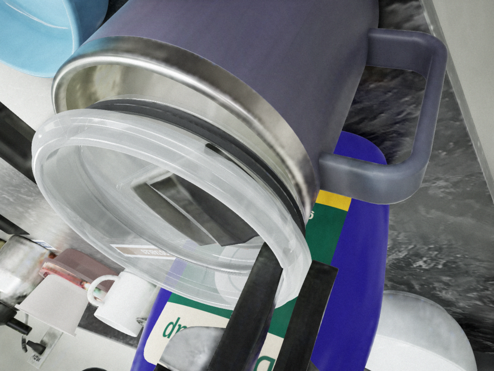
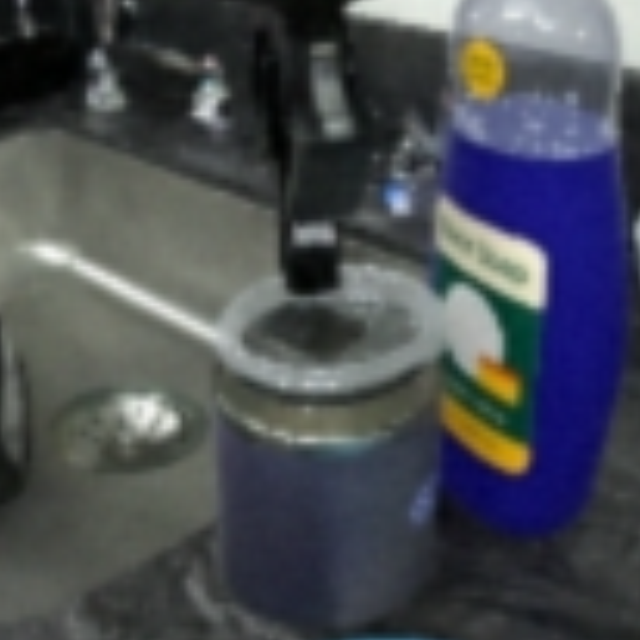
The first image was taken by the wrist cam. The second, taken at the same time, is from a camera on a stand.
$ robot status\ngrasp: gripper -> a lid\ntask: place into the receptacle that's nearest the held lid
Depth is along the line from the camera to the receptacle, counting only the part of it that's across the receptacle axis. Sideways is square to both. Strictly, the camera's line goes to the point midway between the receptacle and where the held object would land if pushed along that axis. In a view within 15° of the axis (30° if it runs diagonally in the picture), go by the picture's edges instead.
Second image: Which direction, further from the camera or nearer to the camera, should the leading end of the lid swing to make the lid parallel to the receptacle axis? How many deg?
Further, 0.7°
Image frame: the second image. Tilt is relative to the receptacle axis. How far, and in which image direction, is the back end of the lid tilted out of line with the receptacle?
3.4° to the left
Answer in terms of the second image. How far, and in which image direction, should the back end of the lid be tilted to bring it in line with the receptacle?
3.4° to the right
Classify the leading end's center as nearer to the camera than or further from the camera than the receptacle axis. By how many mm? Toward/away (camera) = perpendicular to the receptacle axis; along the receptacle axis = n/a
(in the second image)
Further, 6.6 mm
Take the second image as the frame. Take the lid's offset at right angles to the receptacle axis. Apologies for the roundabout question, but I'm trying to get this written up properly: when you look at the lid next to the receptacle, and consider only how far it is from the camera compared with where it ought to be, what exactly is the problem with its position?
It's too far from the camera
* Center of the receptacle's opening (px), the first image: x=175, y=174
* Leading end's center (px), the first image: x=189, y=193
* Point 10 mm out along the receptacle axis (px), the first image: x=160, y=198
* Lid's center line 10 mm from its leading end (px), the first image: x=174, y=217
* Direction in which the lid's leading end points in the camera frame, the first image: [0.37, -0.74, 0.56]
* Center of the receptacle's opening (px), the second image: x=328, y=372
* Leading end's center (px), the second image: x=332, y=356
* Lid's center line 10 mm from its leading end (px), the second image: x=331, y=334
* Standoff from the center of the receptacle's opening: 3.3 mm
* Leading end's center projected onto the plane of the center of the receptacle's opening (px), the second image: x=332, y=363
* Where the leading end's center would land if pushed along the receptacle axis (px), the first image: x=193, y=185
